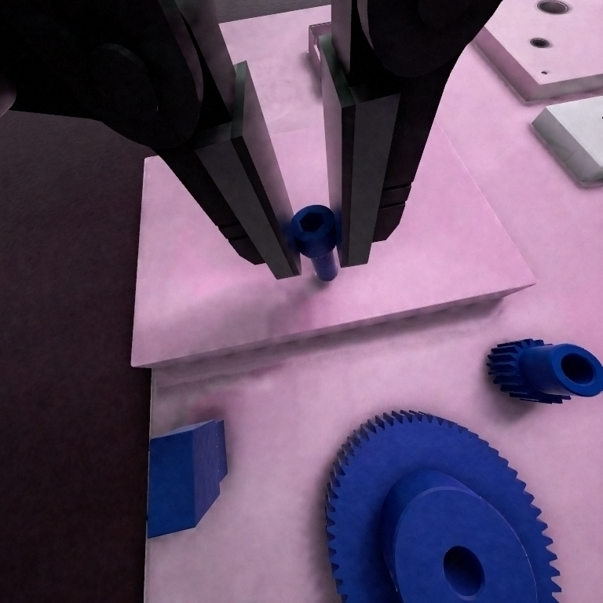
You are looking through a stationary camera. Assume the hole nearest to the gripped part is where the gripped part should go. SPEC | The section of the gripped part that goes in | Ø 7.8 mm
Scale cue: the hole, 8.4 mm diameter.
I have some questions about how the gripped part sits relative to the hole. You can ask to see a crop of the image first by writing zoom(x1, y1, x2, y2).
zoom(280, 200, 380, 300)
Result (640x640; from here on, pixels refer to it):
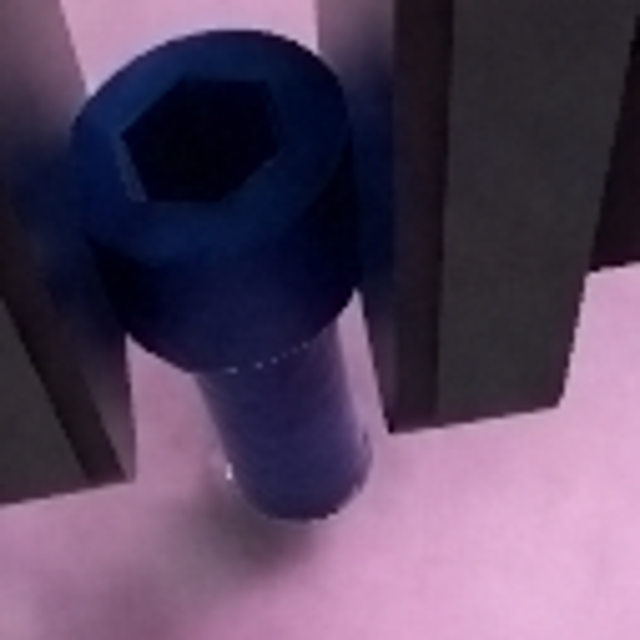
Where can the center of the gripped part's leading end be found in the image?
(299, 464)
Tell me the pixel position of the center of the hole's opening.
(298, 455)
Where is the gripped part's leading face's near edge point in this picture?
(289, 523)
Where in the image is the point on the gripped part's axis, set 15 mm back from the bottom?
(252, 310)
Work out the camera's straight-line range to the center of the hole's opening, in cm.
8.3 cm
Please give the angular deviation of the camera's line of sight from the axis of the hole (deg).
27
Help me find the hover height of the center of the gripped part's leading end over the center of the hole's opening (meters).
0.0023
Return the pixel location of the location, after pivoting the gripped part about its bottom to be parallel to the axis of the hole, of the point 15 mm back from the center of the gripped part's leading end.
(321, 322)
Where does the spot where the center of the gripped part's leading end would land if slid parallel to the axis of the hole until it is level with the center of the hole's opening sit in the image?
(296, 481)
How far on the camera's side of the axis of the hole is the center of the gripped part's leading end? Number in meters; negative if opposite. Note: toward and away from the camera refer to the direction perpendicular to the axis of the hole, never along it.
0.0017
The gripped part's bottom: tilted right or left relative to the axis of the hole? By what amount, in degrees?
13 degrees right
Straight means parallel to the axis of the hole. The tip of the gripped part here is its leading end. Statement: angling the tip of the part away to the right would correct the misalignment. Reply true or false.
false
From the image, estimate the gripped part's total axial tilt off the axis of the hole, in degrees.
13
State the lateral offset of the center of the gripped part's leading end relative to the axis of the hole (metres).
0.0017
